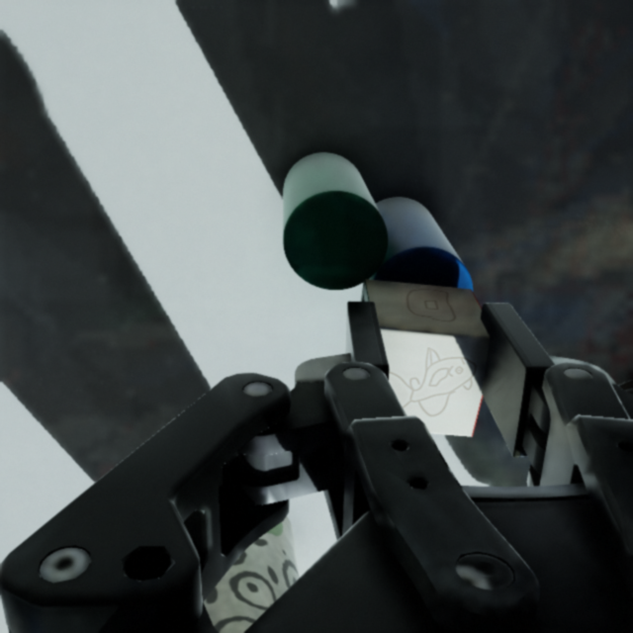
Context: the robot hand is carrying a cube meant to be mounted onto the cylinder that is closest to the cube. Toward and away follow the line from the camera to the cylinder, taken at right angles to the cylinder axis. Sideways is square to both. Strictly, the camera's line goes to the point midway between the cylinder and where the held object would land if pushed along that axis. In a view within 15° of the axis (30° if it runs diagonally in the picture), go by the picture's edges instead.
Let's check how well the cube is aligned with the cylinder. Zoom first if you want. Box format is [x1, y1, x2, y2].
[260, 230, 510, 480]
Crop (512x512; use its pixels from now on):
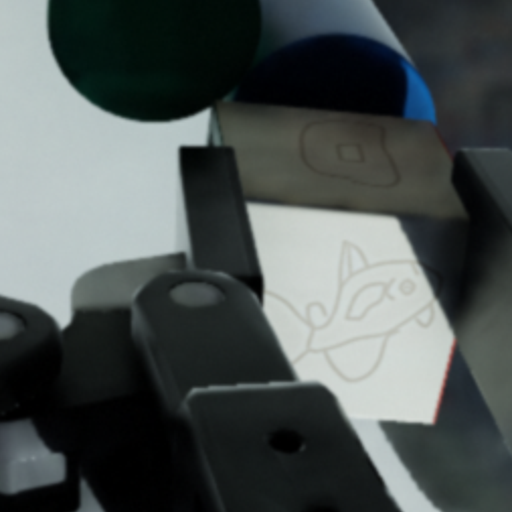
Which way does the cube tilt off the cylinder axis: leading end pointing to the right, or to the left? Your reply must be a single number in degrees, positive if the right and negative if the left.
2
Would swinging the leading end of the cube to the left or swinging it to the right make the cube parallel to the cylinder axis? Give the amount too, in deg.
2 degrees left
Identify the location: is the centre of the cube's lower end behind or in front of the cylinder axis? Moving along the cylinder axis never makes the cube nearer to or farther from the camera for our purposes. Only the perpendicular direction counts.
behind
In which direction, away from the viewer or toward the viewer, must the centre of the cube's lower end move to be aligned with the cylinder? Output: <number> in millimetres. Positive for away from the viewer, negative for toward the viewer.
-7
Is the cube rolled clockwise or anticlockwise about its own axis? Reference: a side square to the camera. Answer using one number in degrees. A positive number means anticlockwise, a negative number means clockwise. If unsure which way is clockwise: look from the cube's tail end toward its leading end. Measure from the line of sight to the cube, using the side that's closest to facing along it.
-25
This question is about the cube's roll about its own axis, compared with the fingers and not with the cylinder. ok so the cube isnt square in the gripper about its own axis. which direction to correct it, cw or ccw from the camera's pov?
ccw
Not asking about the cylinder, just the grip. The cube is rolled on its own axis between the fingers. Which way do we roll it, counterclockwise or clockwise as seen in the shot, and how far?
Counterclockwise, 5°
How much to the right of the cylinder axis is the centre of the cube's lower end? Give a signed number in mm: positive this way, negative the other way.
-7
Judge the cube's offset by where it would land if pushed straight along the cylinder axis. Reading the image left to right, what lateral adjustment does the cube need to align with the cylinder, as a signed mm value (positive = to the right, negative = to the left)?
+7 mm
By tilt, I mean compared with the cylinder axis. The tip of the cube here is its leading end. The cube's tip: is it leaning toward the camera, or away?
toward
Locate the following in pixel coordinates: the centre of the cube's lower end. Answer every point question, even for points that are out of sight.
(304, 204)
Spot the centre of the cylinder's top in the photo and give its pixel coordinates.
(331, 137)
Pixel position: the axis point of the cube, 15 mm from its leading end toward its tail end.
(320, 257)
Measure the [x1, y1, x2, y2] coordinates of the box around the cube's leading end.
[183, 97, 432, 303]
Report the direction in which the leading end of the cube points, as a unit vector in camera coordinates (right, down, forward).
[-0.02, -0.45, 0.89]
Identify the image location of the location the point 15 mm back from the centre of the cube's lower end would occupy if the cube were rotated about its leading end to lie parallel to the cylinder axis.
(321, 251)
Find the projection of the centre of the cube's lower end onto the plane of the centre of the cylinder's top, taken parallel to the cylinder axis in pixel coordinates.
(301, 197)
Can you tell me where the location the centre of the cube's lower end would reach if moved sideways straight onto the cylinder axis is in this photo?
(334, 143)
